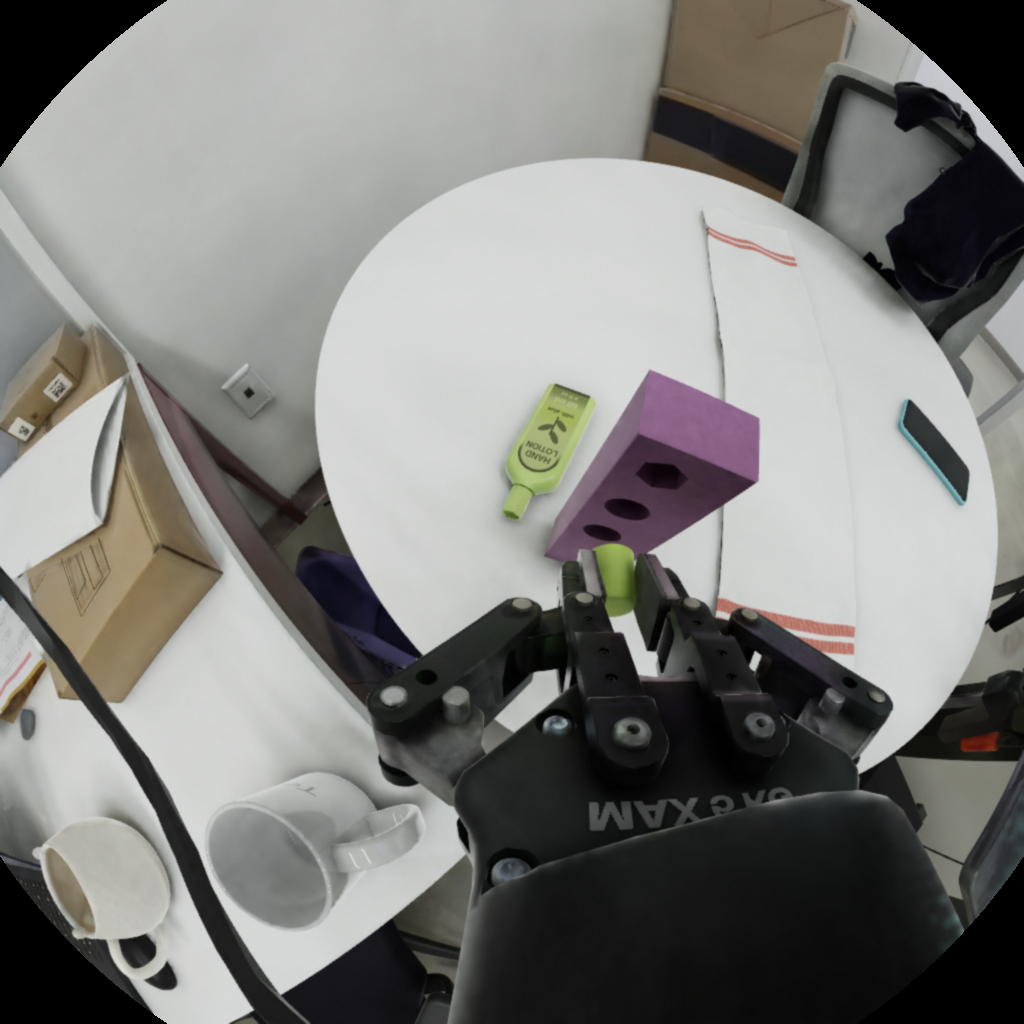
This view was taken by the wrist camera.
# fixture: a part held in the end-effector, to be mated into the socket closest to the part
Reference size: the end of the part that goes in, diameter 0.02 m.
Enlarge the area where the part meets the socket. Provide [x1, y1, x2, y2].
[520, 450, 710, 640]
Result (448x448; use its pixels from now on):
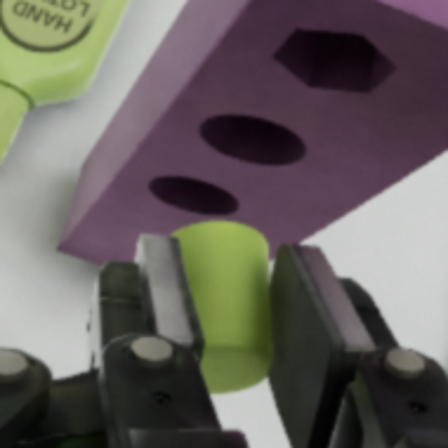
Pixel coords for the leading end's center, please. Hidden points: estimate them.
[213, 250]
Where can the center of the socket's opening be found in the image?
[252, 141]
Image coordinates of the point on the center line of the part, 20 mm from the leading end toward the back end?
[219, 351]
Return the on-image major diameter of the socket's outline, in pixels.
109 px
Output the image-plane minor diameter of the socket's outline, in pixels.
45 px
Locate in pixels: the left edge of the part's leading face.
[158, 249]
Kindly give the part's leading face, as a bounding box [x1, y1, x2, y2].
[158, 219, 267, 278]
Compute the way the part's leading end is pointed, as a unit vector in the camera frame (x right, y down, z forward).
[0.07, -0.78, 0.62]
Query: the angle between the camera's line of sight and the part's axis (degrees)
58 deg
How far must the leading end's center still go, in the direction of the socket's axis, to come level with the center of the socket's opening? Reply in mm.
24.0 mm
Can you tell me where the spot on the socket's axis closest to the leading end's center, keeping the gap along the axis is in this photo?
[225, 259]
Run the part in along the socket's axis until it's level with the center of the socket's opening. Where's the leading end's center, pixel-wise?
[241, 130]
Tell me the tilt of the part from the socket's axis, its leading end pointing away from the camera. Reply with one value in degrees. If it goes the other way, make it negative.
15
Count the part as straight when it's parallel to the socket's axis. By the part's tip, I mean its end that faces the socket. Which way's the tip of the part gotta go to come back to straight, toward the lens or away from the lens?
Toward
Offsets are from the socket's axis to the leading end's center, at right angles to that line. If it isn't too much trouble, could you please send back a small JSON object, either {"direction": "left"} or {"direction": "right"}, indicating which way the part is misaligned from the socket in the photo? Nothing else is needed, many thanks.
{"direction": "left"}
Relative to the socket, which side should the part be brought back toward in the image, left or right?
Right
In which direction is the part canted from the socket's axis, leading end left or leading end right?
Left
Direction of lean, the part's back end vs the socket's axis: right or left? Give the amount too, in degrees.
Right, 15 deg
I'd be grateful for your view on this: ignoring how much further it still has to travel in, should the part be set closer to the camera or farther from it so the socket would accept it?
farther
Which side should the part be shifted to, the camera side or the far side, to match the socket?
The far side, 3.5 mm.
